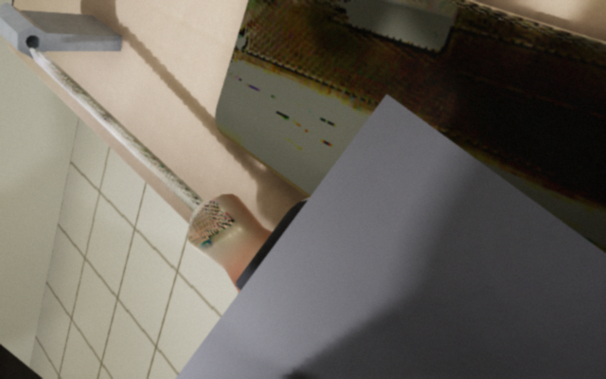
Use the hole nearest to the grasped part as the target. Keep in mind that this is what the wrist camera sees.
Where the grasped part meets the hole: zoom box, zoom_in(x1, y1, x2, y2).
zoom_in(0, 10, 100, 110)
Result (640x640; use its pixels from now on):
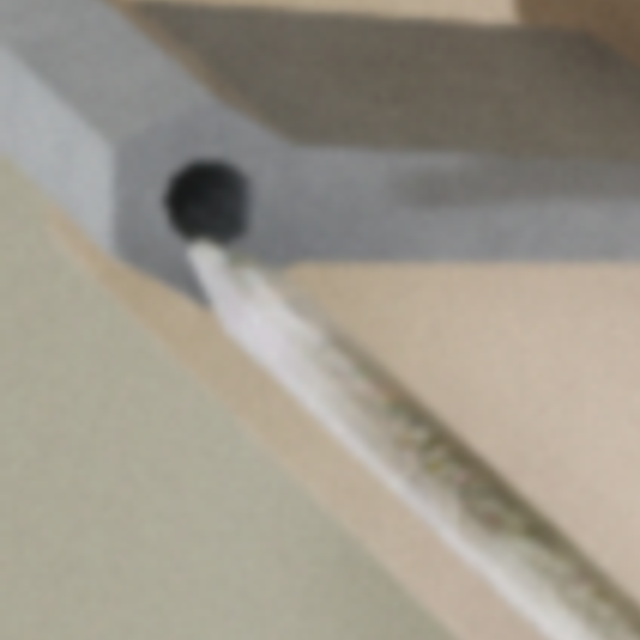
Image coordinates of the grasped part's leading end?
(203, 252)
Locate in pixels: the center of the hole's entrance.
(211, 204)
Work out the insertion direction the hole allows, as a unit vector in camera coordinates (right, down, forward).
[-0.63, -0.47, 0.61]
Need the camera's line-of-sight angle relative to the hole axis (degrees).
24 degrees
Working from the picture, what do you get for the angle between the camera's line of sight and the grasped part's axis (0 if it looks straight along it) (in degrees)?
34 degrees
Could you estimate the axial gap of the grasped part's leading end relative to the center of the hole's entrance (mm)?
5.6 mm
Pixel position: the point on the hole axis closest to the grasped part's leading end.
(239, 229)
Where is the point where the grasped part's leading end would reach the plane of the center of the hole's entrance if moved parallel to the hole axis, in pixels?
(176, 226)
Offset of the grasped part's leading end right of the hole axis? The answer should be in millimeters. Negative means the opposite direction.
-2.7
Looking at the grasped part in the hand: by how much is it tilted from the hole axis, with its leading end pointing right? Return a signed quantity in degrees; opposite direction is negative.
-5
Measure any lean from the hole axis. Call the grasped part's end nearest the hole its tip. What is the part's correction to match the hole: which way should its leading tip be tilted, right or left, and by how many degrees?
Right, 5 degrees
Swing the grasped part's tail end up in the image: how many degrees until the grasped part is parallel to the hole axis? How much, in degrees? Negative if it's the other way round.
8
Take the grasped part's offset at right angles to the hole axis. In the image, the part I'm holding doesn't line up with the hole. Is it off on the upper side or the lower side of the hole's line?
lower
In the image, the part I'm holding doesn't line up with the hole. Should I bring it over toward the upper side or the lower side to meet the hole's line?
upper
